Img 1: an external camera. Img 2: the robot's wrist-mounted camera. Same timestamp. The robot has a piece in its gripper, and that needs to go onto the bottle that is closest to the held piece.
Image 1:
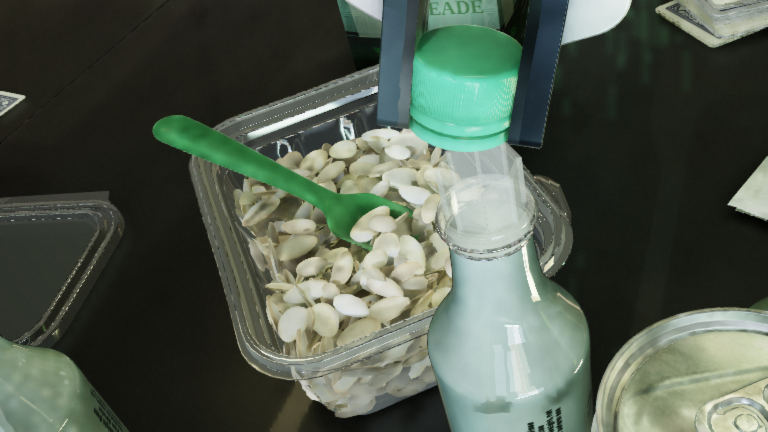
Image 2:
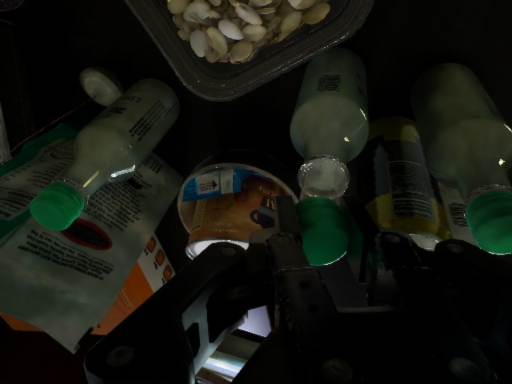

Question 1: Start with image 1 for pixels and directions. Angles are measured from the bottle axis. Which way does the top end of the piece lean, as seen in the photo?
Right
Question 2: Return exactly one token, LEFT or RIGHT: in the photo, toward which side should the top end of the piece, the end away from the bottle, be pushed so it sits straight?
LEFT
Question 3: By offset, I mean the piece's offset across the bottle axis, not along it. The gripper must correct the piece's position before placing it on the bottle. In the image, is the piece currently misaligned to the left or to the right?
To the left
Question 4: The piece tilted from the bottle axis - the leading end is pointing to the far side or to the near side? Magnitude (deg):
1° to the near side
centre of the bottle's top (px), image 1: (477, 164)
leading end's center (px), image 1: (460, 120)
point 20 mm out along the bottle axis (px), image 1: (466, 96)
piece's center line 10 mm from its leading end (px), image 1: (465, 82)
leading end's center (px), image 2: (314, 218)
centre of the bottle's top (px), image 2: (321, 198)
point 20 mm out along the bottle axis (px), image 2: (317, 226)
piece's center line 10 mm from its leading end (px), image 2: (317, 232)
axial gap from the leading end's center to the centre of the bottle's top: 14.1 mm
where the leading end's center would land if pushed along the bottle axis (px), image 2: (316, 199)
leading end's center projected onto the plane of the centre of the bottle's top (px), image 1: (469, 167)
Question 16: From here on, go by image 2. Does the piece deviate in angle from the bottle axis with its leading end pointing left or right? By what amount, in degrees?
13° left
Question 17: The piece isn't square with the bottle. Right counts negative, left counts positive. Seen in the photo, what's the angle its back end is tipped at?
-13°
